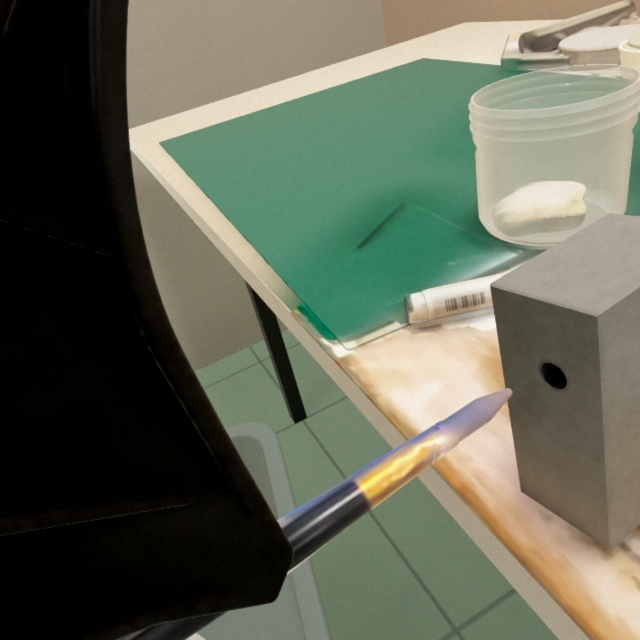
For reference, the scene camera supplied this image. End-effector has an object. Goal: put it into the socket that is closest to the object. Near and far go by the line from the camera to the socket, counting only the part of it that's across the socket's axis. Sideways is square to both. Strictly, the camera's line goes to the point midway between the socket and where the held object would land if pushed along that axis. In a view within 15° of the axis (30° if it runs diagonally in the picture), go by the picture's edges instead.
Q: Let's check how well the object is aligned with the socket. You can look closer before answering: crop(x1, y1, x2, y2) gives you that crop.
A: crop(410, 260, 640, 490)
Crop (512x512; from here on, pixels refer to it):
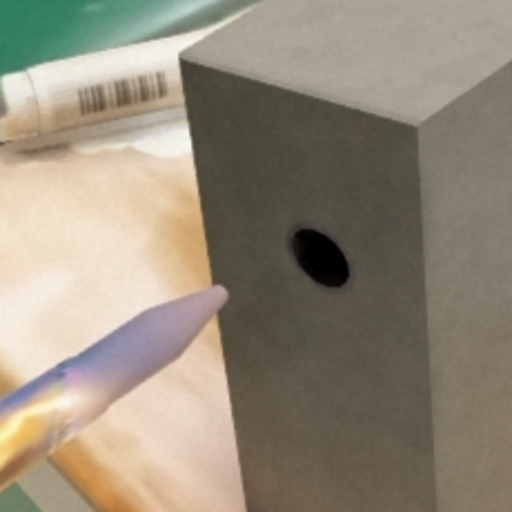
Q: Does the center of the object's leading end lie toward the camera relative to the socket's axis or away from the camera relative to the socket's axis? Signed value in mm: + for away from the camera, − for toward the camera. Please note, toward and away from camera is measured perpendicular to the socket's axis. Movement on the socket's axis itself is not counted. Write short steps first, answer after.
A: Leading end at (222, 292), socket at (319, 258)
Gap along the axis ≈ 16.5 mm
Pushed straight in, it lands at (314, 227)
Its miss has a component of 16.1 px toward the camera
Scale that way ≈ 5.04 px/mm
Offset = 16.1 / 5.04 = 3.2 mm
Answer: -3.2
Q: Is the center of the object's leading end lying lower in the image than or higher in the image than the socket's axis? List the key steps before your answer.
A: Leading end at (222, 292), socket at (319, 258)
Gap along the axis ≈ 16.5 mm
Pushed straight in, it lands at (314, 227)
Its miss has a component of 28.3 px up in the image
Scale that way ≈ 8.4 px/mm
Offset = 28.3 / 8.4 = 3.4 mm
Answer: Higher
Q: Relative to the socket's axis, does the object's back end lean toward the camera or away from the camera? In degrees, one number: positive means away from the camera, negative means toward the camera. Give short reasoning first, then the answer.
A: If it were straight, the object would be seen about 57° from end-on
It's seen about 58° from end-on
Its back end leans 58 - 57 = 1° away from the camera, so its leading end points toward the camera
Answer: 1
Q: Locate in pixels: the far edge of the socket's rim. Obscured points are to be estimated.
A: (302, 270)
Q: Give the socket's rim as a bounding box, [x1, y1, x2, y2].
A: [291, 228, 349, 288]
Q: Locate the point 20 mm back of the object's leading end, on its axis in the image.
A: (97, 377)
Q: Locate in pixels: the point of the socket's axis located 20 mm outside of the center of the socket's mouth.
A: (208, 338)
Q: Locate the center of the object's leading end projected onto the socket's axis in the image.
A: (228, 323)
